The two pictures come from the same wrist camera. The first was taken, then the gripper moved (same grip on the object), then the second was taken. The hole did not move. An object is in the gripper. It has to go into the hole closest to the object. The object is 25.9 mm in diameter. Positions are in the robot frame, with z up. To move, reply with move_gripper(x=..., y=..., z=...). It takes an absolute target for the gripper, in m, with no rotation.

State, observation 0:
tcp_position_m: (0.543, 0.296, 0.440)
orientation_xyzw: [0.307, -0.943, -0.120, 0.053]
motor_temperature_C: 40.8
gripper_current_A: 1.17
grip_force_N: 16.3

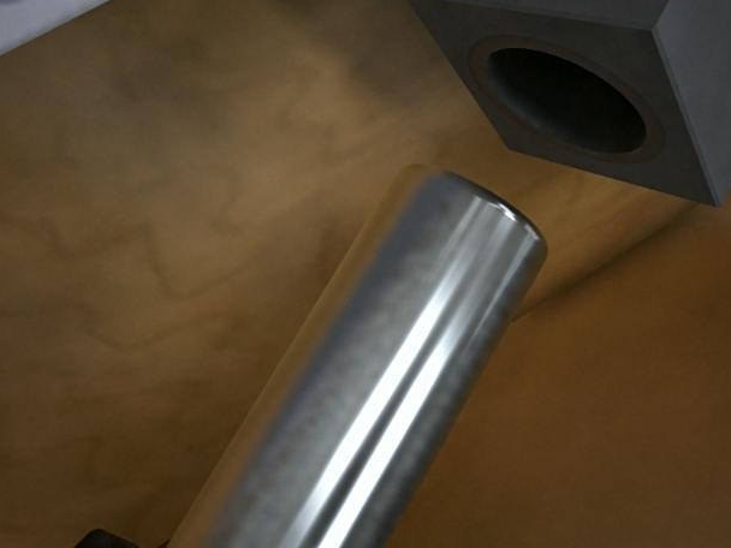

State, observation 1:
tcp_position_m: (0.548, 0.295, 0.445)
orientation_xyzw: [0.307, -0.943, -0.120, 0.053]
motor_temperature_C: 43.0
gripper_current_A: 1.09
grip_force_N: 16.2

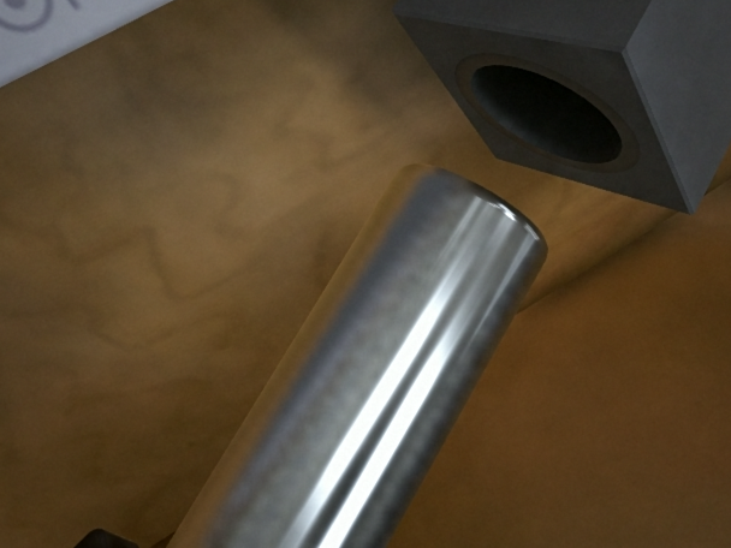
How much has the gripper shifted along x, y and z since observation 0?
(0.005, -0.001, 0.005)
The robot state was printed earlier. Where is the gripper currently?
(0.548, 0.295, 0.445)
